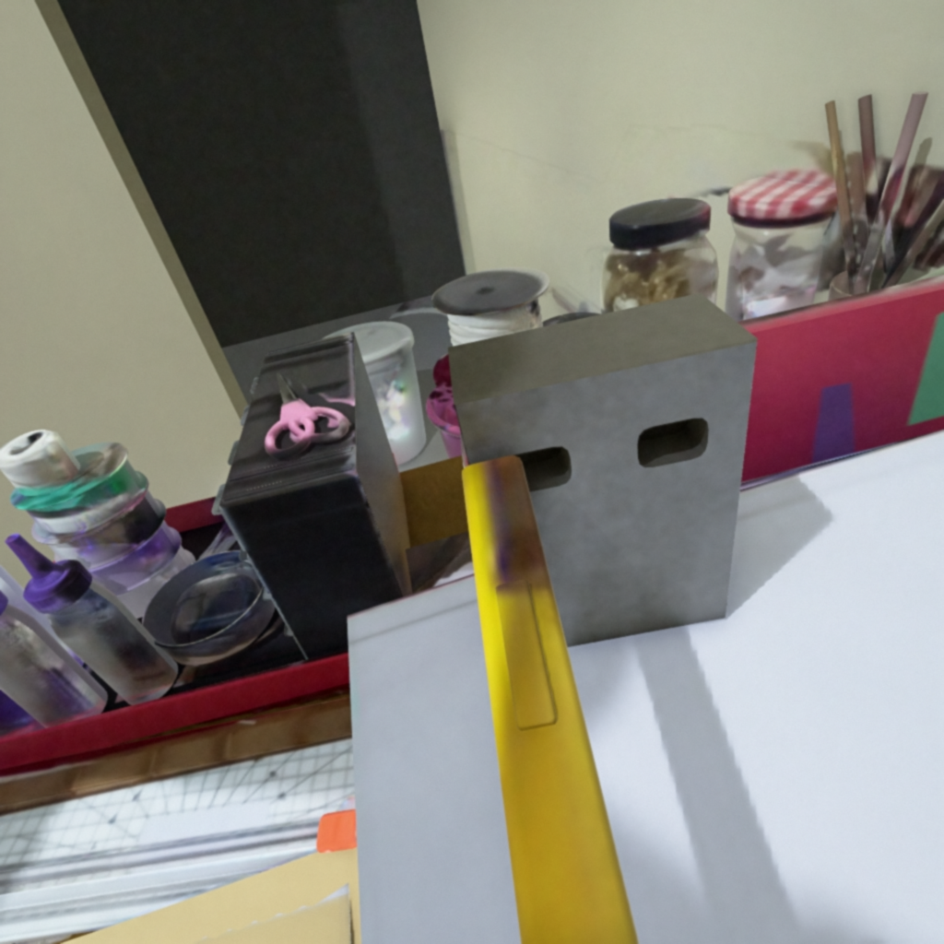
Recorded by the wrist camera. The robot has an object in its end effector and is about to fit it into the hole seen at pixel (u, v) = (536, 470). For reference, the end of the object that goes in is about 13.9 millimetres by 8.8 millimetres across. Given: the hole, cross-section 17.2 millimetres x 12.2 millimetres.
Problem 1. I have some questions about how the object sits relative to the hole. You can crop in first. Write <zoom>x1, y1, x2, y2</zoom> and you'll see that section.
<zoom>320, 380, 610, 670</zoom>
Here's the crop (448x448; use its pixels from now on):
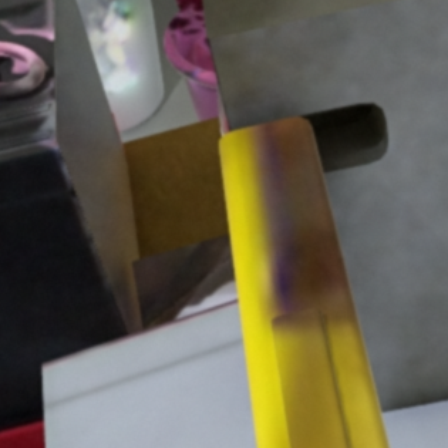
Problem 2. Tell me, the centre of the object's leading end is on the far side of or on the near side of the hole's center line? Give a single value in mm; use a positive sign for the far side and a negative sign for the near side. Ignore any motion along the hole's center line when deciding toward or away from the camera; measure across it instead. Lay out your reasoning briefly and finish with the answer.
Leading end at (265, 136), hole at (334, 140)
Gap along the axis ≈ 6.7 mm
Pushed straight in, it lands at (261, 110)
Its miss has a component of 46.1 px to the near side
Scale that way ≈ 5.19 px/mm
Offset = 46.1 / 5.19 = 8.9 mm
=> -8.9
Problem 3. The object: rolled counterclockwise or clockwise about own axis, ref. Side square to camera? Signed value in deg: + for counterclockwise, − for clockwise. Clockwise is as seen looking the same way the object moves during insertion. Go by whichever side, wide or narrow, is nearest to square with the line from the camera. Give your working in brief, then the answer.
Across its leading end, its midline runs from (223, 145) to (308, 126)
Square to the camera, that would run from (223, 143) to (308, 128)
So it's rolled about 4° counterclockwise
=> 4
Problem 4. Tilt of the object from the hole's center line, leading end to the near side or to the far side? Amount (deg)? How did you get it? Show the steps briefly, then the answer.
If it were straight, the object would be seen about 36° from end-on
It's seen about 44° from end-on
Its back end leans 44 - 36 = 8° to the far side, so its leading end points to the near side
=> 8 degrees to the near side
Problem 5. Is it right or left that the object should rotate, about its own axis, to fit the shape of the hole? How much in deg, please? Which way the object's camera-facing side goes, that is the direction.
3 degrees right
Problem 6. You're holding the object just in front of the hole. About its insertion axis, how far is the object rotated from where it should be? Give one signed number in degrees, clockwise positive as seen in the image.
-3°
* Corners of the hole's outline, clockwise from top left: (274, 120), (384, 98), (390, 159), (287, 180)
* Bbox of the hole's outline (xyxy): [274, 98, 390, 180]
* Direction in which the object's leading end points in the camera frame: [-0.10, -0.69, 0.72]
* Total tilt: 8 degrees
